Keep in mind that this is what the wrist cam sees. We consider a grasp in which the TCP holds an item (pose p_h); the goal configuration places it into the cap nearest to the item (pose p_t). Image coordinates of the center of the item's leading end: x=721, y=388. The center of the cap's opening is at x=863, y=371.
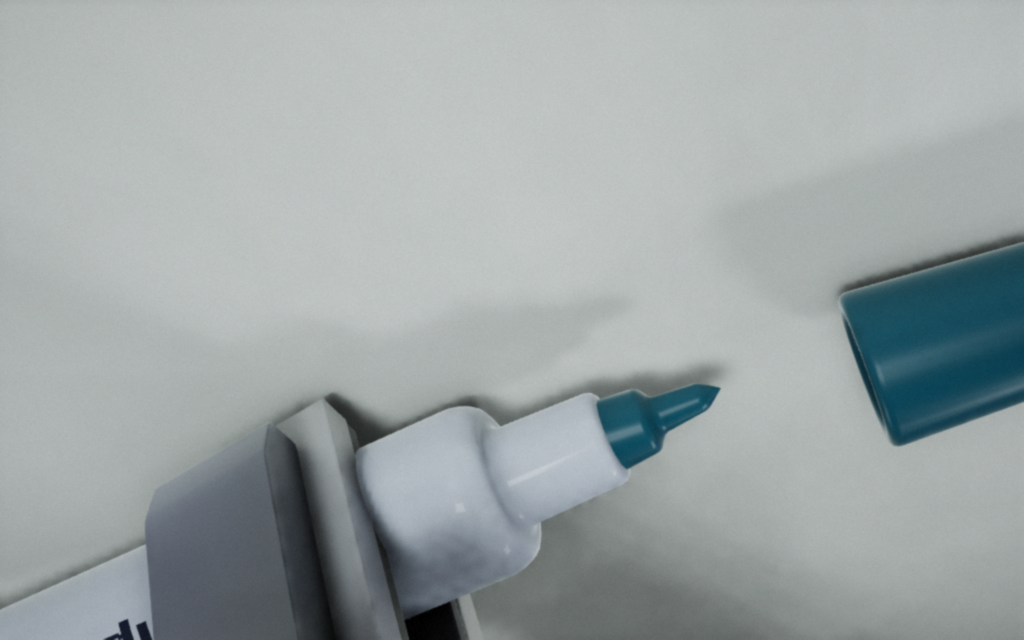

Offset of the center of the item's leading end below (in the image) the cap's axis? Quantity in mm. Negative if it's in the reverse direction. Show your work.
Leading end at x=721, y=388, cap at x=863, y=371
Gap along the axis ≈ 13.6 mm
Pushed straight in, it lands at x=854, y=344
Its miss has a component of 28.3 px toward the top of the picture
Scale that way ≈ 10.24 px/mm
Offset = 28.3 / 10.24 = 2.8 mm
=> -2.8
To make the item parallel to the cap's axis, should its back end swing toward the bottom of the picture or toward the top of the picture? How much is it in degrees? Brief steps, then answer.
Leading end at x=721, y=388
50 mm back along its center line: x=299, y=568
If it were straight, that would be at x=285, y=529
The difference has a component of 41.3 px toward the bottom of the picture
At about 9.17 px/mm, that's 41.3 / 9.17 = 4.5 mm
Its back end leans asin(4.5 / 50) = 5° that way, so its leading end points toward the top of the picture
=> 5 degrees up
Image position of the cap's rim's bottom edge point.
x=883, y=427
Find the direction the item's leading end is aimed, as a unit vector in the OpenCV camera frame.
[0.89, -0.41, -0.21]
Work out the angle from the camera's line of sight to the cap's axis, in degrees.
87
